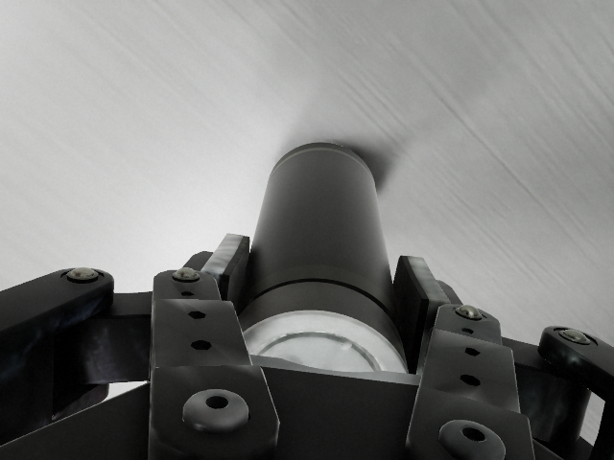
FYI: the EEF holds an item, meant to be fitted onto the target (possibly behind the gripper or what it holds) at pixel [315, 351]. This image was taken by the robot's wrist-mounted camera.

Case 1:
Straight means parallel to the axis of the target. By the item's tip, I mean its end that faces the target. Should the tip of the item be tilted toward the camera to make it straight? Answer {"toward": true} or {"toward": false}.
{"toward": true}
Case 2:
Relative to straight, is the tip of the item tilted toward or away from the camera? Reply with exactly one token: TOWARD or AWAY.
AWAY
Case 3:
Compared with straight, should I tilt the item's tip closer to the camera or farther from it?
Closer to the camera.
